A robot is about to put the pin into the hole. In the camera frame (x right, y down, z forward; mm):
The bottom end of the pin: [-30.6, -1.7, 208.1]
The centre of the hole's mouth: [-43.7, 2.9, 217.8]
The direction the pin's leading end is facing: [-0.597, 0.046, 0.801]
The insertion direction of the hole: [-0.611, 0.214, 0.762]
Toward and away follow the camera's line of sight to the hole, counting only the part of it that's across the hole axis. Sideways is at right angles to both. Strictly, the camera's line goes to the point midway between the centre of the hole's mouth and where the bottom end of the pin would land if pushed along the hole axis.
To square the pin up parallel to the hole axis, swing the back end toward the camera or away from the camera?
away

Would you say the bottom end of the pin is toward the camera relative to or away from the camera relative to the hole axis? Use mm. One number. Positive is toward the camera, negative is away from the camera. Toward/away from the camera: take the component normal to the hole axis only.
-4.3

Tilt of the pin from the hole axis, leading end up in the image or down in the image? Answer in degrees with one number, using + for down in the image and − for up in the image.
-8
